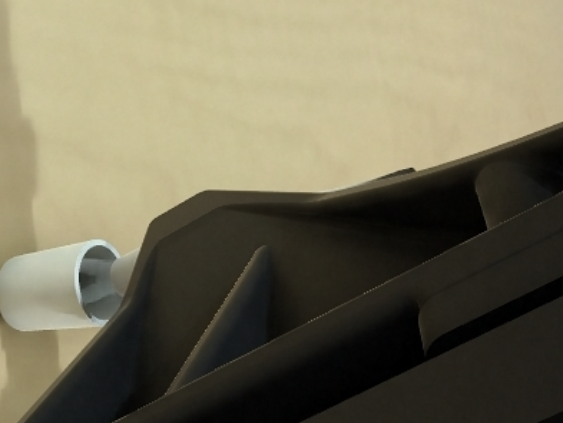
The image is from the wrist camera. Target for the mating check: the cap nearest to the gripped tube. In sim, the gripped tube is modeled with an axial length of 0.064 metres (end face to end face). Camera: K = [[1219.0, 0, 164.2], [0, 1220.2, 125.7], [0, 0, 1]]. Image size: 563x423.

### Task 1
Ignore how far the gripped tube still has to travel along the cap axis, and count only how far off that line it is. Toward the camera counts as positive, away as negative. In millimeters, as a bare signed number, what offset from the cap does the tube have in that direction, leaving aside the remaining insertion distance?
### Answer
-2
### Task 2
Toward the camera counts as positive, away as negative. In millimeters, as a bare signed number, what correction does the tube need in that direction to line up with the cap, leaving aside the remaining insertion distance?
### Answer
2
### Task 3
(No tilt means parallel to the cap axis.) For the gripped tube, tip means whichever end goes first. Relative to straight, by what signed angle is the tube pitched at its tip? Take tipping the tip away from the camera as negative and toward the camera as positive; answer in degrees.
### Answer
-5.6°
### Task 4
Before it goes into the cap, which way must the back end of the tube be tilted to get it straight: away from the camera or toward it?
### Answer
The back end must be tilted 5.6° away from the camera.
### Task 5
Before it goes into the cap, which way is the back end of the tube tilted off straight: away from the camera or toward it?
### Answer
The back end is tilted 5.6° toward the camera.
